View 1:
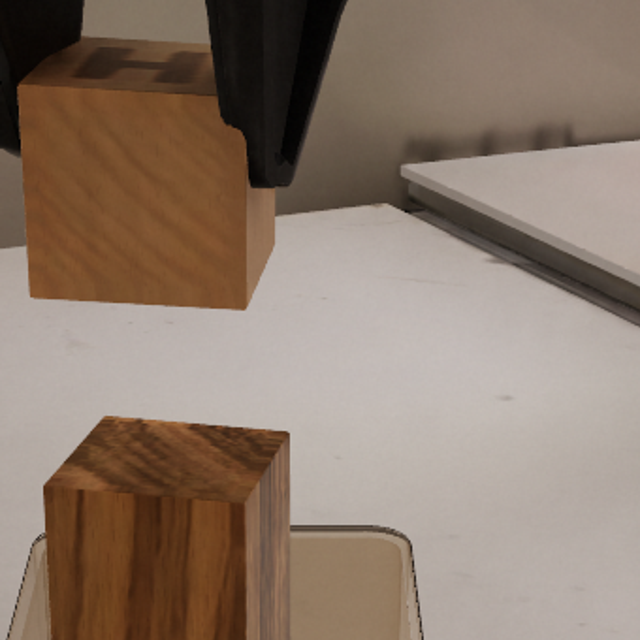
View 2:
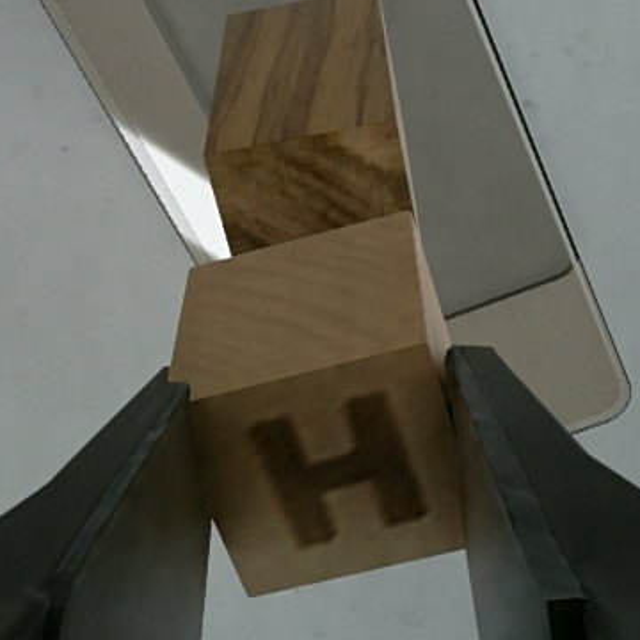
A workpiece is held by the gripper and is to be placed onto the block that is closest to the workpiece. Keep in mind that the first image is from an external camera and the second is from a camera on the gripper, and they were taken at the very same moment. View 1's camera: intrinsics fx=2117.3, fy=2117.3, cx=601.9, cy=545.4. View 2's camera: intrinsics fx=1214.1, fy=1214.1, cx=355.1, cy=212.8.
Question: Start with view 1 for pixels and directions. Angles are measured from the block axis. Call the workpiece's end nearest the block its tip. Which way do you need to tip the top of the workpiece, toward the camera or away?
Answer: away
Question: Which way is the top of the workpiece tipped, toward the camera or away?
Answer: toward
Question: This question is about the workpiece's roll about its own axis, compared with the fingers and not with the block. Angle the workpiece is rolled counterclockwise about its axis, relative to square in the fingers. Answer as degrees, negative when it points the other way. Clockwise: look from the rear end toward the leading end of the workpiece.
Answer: 13
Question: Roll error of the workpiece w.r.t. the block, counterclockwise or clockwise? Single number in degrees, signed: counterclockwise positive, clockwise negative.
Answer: 6
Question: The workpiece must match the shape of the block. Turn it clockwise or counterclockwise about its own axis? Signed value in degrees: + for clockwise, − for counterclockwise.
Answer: 6
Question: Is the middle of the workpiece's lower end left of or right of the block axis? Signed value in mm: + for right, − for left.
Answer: -1.1
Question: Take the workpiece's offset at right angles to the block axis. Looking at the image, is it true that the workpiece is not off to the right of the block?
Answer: Yes
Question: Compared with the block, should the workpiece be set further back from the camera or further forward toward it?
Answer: Further forward
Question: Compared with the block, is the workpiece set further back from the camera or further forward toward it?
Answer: Further back
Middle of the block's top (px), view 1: (171, 456)
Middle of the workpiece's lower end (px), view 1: (157, 271)
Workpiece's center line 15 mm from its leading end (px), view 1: (154, 168)
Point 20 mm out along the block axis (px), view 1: (167, 326)
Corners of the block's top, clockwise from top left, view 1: (103, 413), (291, 430), (245, 503), (40, 485)
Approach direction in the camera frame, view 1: [-0.06, 0.91, 0.41]
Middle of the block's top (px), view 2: (318, 221)
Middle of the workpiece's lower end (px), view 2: (331, 330)
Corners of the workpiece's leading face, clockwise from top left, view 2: (187, 266), (410, 207), (465, 390), (259, 440)
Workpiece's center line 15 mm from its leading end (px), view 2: (331, 399)
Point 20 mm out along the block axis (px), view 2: (319, 294)
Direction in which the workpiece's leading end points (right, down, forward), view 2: [-0.02, -0.47, 0.88]
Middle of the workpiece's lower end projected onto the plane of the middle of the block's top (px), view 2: (328, 224)
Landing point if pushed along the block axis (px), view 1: (163, 453)
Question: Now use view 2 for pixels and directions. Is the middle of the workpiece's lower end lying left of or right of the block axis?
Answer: Right
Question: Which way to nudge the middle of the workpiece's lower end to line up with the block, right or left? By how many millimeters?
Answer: 1.5 mm left
